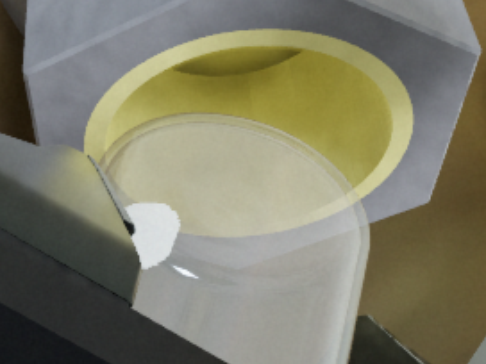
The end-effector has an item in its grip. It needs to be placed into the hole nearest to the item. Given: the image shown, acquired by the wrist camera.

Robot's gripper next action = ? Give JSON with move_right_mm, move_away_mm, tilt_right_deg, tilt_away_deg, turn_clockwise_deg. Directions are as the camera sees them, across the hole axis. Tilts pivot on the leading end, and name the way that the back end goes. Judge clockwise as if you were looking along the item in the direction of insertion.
{"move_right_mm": 3.1, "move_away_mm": -2.6, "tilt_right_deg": 20, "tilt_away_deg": 6, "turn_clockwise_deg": 0}
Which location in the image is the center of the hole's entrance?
(249, 146)
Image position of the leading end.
(235, 199)
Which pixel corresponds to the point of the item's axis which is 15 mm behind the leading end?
(208, 280)
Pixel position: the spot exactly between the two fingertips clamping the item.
(206, 269)
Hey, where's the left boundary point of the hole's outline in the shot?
(106, 165)
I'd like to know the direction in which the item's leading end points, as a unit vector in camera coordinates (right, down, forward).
[0.27, -0.68, 0.68]
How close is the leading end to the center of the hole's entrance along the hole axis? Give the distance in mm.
7.5 mm
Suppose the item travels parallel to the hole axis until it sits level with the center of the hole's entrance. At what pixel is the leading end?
(230, 159)
